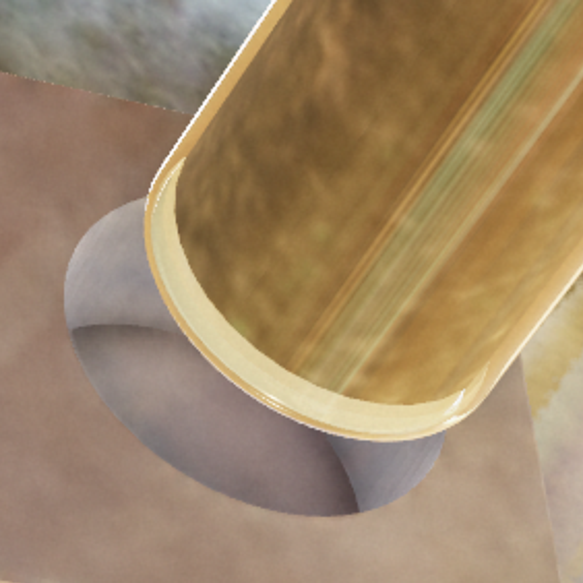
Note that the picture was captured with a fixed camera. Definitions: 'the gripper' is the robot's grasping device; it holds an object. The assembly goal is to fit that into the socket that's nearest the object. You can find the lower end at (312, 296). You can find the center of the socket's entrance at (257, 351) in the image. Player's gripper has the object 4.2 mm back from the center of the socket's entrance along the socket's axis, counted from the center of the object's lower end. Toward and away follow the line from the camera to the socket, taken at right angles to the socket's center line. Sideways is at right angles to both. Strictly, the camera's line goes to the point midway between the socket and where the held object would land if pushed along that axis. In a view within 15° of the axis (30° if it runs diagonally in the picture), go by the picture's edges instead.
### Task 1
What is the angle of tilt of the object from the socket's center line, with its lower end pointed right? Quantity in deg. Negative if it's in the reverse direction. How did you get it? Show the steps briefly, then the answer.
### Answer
Lower end at (312, 296)
30 mm back along its center line: (438, 121)
If it were straight, that would be at (425, 118)
The difference has a component of 12.7 px right
At about 9.32 px/mm, that's 12.7 / 9.32 = 1.4 mm
Its upper end leans asin(1.4 / 30) = 3° that way, so its lower end points left
Answer: -3

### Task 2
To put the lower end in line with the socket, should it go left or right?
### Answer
Left

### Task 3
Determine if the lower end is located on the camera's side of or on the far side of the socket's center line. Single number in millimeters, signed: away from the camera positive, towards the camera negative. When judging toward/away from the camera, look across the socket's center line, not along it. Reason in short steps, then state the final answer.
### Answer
Lower end at (312, 296), socket at (257, 351)
Gap along the axis ≈ 4.2 mm
Pushed straight in, it lands at (297, 320)
Its miss has a component of 46.6 px away from the camera
Scale that way ≈ 5.97 px/mm
Offset = 46.6 / 5.97 = 7.8 mm
Answer: 7.8
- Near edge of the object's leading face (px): (245, 403)
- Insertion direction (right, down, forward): [-0.38, 0.62, 0.69]
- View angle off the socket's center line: 48°
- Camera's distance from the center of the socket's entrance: 59.2 cm
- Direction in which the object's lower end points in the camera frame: [-0.43, 0.61, 0.67]
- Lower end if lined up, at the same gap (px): (273, 327)
